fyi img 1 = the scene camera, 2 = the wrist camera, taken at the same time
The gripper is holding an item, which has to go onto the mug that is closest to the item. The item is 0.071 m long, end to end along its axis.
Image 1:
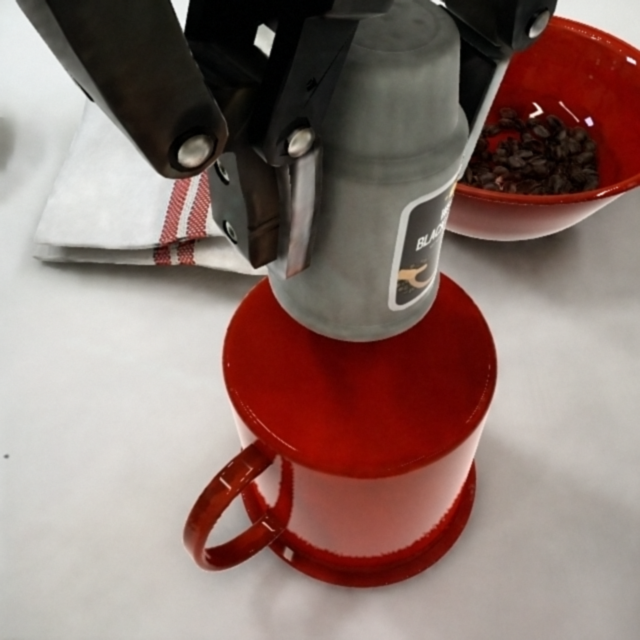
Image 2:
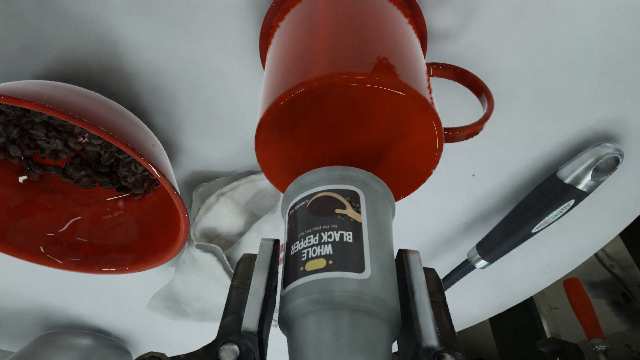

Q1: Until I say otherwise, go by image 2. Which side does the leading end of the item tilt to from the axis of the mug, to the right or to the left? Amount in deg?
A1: 1° left
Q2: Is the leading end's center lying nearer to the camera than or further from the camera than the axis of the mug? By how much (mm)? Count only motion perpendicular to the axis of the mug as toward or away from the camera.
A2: 8 mm further
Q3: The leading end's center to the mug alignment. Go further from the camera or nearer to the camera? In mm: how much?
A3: 8 mm nearer
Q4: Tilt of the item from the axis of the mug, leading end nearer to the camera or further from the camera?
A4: Further
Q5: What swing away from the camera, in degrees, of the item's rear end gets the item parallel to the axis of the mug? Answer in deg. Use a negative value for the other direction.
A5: 4
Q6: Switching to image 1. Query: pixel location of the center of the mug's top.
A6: (360, 342)
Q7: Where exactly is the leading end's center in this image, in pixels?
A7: (352, 273)
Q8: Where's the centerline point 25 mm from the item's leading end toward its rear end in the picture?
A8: (360, 206)
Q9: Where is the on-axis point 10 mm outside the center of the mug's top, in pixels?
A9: (361, 321)
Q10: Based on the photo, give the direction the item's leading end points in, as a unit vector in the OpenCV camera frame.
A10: [-0.03, 0.57, 0.82]
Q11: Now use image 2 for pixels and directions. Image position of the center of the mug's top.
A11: (347, 157)
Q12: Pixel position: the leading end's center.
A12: (337, 206)
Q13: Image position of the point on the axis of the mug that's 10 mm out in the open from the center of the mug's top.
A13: (348, 175)
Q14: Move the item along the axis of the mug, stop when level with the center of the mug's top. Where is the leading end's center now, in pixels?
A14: (337, 170)
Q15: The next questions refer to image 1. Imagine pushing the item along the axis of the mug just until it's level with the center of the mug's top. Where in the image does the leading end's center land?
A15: (350, 319)
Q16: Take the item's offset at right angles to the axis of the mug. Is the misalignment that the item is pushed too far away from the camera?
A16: Yes
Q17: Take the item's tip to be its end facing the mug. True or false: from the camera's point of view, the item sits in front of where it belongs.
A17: False
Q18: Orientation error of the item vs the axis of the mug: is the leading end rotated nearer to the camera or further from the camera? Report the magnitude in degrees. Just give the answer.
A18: 3° further
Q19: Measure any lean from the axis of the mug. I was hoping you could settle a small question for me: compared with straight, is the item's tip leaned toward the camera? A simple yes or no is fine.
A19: No
